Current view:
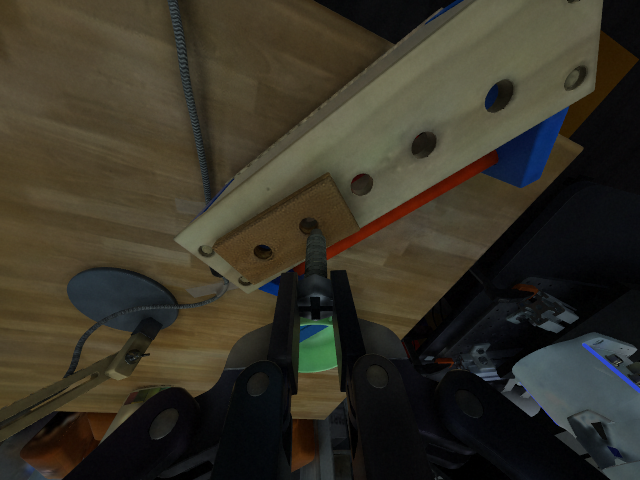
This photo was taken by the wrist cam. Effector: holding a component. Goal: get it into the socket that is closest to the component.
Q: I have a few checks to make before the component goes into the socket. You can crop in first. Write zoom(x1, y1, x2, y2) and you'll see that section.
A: zoom(270, 190, 370, 290)
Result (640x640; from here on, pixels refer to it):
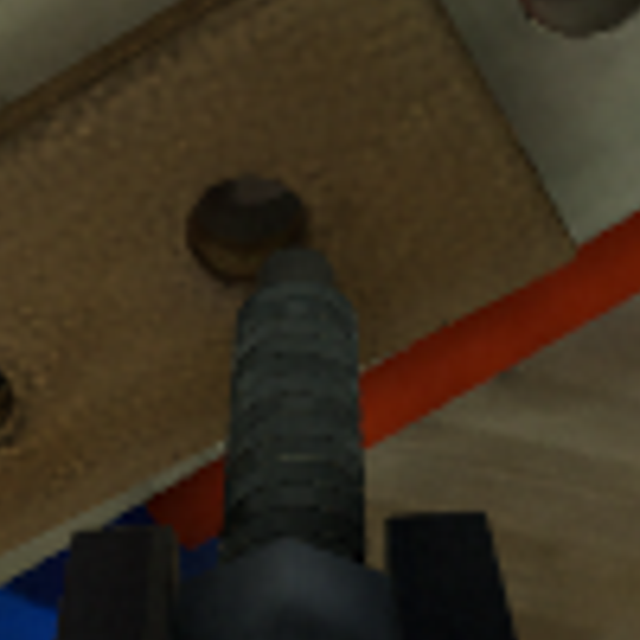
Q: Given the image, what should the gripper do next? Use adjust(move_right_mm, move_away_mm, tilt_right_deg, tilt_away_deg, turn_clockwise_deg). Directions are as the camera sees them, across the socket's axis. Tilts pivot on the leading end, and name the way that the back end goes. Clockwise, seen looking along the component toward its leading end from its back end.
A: adjust(-4.2, -0.4, 4, -5, 0)
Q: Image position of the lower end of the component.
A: (296, 275)
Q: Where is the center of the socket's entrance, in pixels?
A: (248, 233)
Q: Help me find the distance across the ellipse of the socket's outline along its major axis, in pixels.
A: 124 px
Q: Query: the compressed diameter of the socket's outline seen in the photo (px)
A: 106 px
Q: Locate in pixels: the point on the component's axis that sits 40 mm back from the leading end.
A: (292, 618)
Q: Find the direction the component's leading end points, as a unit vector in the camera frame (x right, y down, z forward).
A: [-0.01, -0.63, 0.78]
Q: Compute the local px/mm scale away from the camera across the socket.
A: 8.8
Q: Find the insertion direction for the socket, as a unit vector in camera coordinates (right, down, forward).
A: [-0.07, -0.55, 0.83]
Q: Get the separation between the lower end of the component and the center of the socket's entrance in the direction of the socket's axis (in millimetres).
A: 8 mm
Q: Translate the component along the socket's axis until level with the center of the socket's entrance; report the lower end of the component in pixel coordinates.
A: (292, 234)
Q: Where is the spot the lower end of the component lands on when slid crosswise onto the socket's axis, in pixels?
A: (251, 275)
